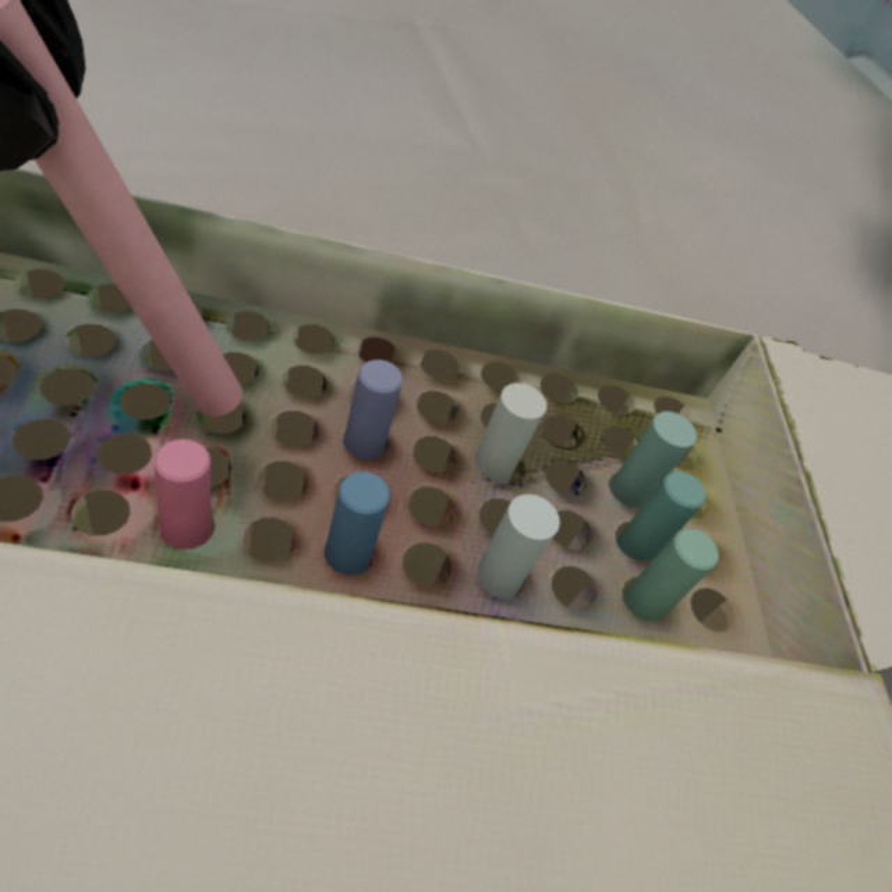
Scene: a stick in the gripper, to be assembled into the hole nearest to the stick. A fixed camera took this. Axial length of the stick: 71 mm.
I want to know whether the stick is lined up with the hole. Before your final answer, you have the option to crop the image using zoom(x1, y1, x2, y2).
zoom(110, 270, 300, 460)
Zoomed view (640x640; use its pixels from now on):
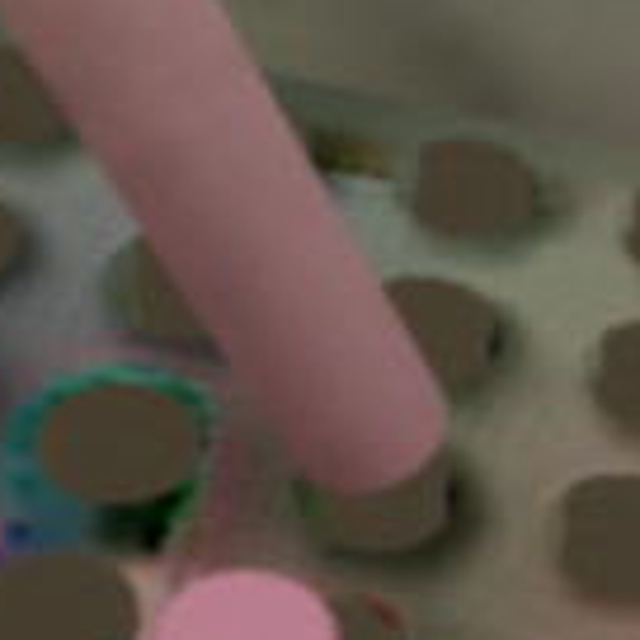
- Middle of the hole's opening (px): (375, 488)
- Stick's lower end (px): (370, 429)
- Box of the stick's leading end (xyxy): [292, 365, 448, 494]
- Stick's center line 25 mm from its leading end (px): (171, 106)
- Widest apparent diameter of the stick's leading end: 162 px
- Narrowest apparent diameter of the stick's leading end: 118 px
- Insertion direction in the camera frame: [-0.24, 0.61, 0.75]
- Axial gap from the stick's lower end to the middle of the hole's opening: 4.8 mm
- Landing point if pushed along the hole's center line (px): (369, 486)
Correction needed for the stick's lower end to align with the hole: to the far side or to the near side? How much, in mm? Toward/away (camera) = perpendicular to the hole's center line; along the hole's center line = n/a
Near side, 0.2 mm
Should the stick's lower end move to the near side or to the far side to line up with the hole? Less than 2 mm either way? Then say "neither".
neither
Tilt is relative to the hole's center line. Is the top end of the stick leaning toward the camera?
Yes
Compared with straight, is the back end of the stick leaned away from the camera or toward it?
Toward the camera
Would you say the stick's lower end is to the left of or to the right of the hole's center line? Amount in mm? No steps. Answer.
Left, 0.3 mm
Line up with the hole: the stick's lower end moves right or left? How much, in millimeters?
Right, 0.3 mm
